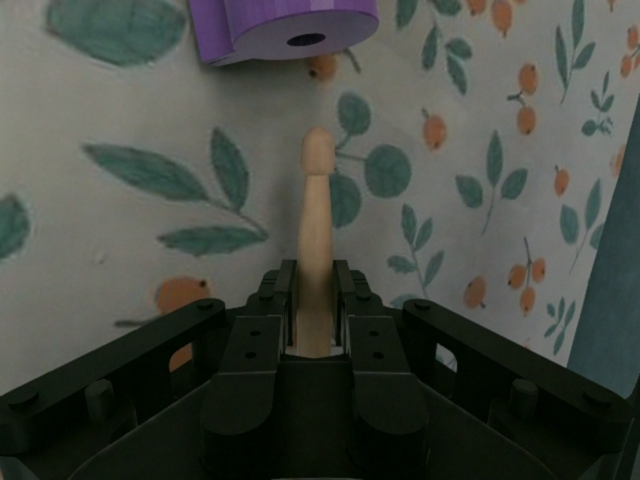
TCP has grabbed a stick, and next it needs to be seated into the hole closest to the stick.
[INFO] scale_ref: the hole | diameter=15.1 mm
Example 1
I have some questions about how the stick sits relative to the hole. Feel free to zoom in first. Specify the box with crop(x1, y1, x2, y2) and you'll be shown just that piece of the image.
crop(150, 0, 490, 340)
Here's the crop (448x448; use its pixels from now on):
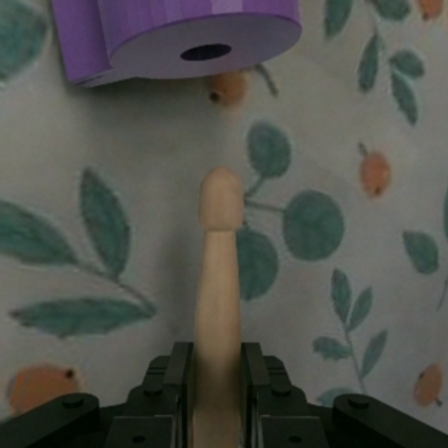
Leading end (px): (221,165)
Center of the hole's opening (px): (206,52)
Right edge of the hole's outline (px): (232,48)
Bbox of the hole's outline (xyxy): [180, 43, 231, 61]
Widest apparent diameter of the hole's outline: 52 px
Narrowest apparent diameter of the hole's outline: 15 px
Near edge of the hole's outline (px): (205,44)
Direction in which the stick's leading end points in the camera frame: [0.01, -0.97, -0.26]
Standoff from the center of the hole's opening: 32 mm
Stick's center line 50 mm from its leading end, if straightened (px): (242,326)
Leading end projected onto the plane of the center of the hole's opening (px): (205,48)

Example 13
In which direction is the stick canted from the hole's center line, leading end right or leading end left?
Right

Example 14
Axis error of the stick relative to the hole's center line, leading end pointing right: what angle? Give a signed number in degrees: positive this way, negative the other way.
8

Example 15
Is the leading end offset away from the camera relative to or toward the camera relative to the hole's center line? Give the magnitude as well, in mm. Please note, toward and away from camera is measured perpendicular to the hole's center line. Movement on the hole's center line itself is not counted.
Toward, 5 mm
